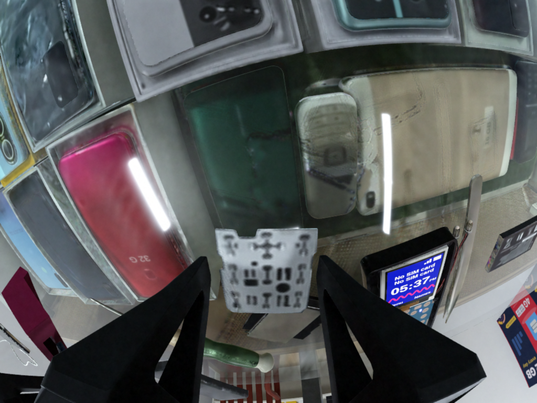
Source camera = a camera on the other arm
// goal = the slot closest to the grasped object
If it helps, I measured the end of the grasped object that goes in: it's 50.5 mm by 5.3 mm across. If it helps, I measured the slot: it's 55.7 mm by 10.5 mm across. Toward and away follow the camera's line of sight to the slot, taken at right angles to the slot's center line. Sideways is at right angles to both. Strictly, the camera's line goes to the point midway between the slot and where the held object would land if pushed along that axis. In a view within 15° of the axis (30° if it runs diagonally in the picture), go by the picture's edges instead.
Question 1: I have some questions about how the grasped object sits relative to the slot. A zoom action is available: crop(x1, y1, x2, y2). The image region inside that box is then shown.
crop(0, 300, 100, 400)
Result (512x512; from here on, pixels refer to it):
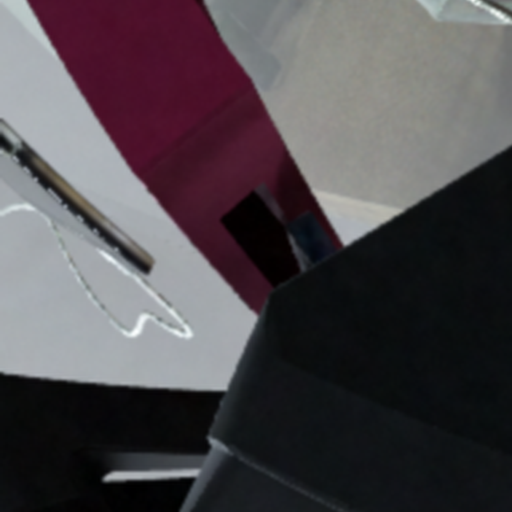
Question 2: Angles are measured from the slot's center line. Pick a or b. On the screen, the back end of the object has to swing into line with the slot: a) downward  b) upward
b
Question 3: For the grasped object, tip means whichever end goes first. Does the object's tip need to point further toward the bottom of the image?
Yes
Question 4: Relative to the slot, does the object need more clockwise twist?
No.
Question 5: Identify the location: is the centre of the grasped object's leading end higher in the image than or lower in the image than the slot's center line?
higher
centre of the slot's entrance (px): [280, 255]
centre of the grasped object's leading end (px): [312, 264]
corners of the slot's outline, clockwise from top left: [218, 219], [263, 181], [331, 282], [296, 314]
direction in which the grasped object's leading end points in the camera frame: [-0.78, -0.60, 0.19]
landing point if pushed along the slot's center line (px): [293, 242]
